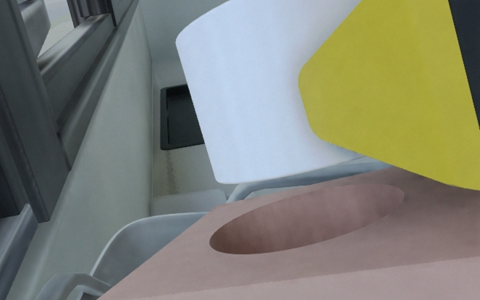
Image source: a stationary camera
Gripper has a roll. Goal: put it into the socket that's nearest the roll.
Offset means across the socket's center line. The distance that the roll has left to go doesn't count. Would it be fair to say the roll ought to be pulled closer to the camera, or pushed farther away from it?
pushed
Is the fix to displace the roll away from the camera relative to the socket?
Yes
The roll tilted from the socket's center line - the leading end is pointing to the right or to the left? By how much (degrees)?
Left, 1°
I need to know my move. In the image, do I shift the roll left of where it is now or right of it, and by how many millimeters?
Left of it, 11.2 mm
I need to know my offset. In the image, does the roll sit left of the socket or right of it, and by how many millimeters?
Right of it, 11.2 mm
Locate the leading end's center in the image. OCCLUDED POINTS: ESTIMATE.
[320, 151]
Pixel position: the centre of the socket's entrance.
[301, 214]
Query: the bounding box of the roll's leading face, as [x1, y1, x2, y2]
[216, 119, 443, 184]
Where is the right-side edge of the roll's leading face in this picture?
[436, 120]
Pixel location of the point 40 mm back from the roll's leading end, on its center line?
[284, 16]
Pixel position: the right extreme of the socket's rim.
[401, 189]
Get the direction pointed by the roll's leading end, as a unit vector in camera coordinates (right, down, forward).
[0.28, 0.95, 0.10]
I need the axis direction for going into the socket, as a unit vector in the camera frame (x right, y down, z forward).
[0.30, 0.95, 0.10]
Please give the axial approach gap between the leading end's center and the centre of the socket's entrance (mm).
20.8 mm
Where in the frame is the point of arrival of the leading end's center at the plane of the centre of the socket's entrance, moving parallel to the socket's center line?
[339, 217]
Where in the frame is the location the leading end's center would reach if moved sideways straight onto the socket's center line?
[283, 155]
